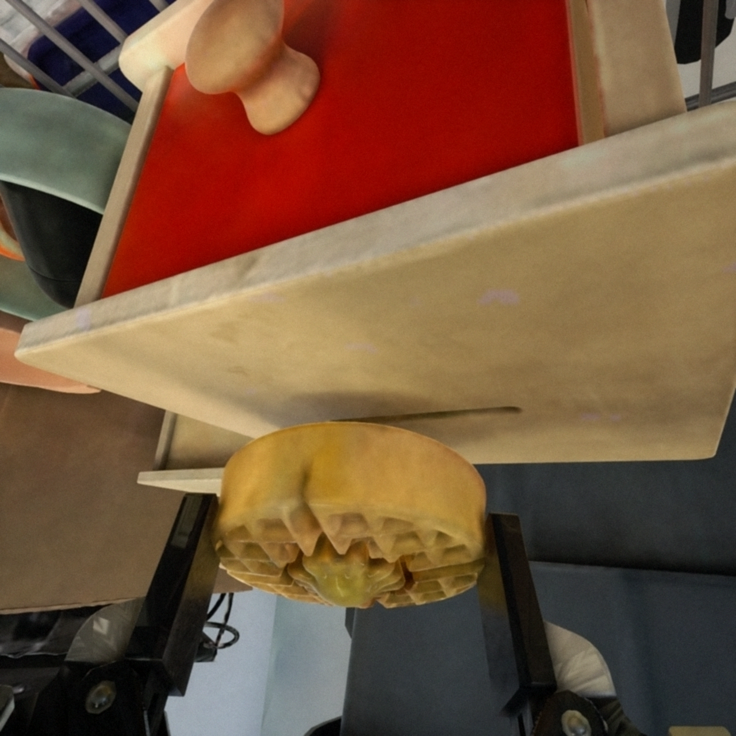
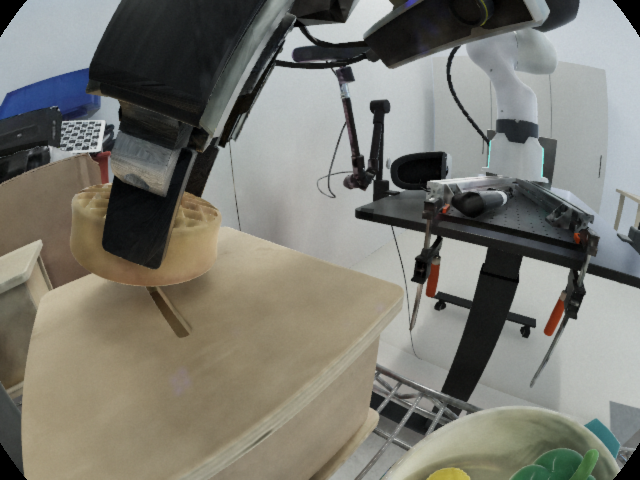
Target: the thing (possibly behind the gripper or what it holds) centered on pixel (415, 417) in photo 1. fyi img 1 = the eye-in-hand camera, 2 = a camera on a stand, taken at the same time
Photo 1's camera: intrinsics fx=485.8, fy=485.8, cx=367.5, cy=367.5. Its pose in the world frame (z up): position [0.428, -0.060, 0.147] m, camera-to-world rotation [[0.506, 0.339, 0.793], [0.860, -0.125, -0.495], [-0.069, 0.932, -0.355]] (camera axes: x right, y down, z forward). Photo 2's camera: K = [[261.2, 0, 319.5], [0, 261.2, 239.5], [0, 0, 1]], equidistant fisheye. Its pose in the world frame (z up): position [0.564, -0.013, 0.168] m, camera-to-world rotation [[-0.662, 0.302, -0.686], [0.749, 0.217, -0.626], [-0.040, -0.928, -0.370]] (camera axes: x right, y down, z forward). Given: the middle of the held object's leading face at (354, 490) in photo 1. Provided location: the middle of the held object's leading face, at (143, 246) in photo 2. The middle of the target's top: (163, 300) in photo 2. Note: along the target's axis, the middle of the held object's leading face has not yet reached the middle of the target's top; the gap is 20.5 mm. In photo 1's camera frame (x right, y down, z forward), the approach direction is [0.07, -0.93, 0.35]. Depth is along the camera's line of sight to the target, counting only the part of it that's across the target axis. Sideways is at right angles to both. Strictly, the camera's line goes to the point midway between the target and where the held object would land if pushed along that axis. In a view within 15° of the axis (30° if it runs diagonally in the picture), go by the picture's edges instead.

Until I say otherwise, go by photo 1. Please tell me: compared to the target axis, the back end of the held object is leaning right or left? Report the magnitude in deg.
Right, 1°
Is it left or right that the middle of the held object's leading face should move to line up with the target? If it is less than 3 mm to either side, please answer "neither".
Right
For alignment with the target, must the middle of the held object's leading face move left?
No
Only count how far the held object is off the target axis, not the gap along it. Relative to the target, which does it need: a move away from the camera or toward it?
toward
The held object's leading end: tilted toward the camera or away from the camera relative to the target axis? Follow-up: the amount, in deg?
Away, 21°
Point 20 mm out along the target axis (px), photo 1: (412, 488)
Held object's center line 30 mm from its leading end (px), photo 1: (345, 600)
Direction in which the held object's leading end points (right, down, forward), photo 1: [0.05, -0.74, 0.66]
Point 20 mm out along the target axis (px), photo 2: (149, 259)
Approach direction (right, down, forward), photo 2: [0.04, 0.93, 0.37]
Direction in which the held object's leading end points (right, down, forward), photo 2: [-0.30, 0.92, 0.26]
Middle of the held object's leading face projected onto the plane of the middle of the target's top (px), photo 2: (155, 284)
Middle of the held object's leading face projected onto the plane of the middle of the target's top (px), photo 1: (359, 421)
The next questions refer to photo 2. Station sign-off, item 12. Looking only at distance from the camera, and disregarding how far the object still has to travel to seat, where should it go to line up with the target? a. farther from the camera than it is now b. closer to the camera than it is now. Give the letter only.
b
